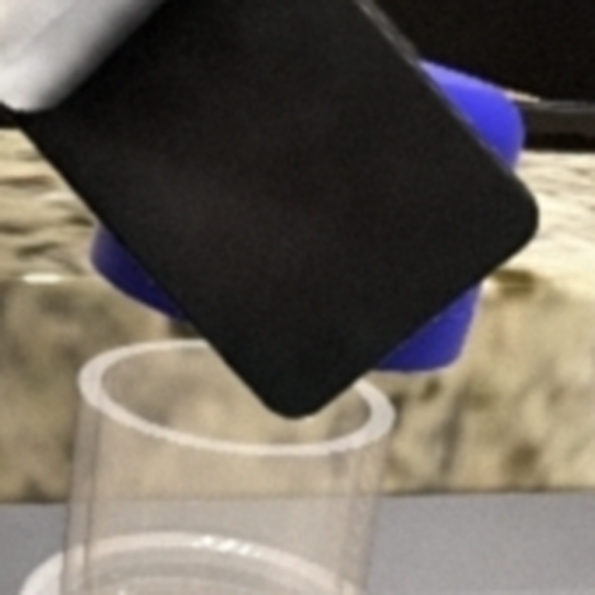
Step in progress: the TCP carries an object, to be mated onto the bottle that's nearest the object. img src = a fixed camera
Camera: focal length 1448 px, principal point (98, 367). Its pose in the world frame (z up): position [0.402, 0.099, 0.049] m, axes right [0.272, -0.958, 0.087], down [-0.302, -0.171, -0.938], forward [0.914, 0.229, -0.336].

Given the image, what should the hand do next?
Tilt the object's tail end 8 degrees left and 2 degrees to the near side, pivoting on its lower end. Move the object 2.0 mm left and 0.7 mm to the near side. Then slide it straight on.
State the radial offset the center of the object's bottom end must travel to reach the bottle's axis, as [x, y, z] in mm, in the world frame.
[-1.0, 1.8, 0.0]
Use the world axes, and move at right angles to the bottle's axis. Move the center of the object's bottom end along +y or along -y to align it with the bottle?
+y
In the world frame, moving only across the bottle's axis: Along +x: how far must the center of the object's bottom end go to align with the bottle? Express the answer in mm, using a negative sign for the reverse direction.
-1.0
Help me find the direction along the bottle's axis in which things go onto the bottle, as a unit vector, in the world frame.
[0.00, 0.00, -1.00]
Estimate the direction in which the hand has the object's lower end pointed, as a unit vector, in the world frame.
[-0.06, 0.13, -0.99]
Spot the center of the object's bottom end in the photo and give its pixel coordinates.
(272, 301)
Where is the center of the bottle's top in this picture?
(235, 392)
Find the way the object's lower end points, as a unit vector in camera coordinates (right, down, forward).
[-0.23, 0.92, 0.31]
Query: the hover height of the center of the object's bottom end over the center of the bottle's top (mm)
7.7 mm
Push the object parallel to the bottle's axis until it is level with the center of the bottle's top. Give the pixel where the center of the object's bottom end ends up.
(260, 392)
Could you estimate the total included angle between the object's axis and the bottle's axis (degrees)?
8 degrees
